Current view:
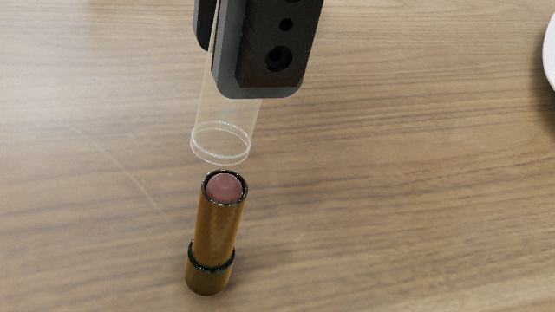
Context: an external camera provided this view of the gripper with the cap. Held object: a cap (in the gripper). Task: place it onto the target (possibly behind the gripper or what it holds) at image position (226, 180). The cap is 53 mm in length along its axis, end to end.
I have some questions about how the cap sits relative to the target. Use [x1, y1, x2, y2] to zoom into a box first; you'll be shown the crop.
[150, 60, 310, 220]
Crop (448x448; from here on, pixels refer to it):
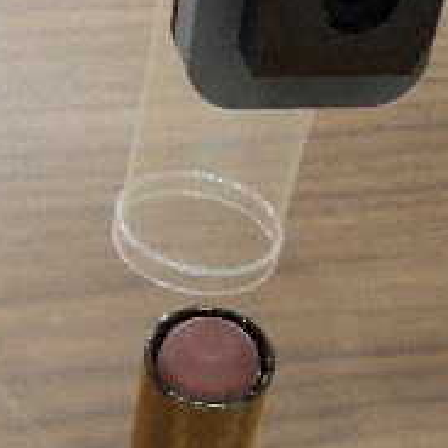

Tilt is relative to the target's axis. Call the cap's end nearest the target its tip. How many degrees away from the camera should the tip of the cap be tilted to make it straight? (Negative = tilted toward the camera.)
9.2°

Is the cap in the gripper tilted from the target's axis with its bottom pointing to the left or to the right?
Left

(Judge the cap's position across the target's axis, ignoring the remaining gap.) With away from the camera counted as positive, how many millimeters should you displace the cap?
-5 mm

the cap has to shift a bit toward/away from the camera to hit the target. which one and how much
toward, 5 mm

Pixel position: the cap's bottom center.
[195, 242]

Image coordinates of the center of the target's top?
[214, 337]

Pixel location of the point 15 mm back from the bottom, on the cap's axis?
[221, 128]

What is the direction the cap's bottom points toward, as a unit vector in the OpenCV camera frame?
[-0.25, 0.77, 0.59]

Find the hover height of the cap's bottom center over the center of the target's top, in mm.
9 mm

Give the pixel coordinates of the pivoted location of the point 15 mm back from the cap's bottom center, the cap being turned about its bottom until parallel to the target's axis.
[213, 141]

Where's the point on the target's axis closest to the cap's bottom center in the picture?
[225, 281]

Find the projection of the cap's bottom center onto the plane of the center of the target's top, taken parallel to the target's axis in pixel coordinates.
[185, 299]
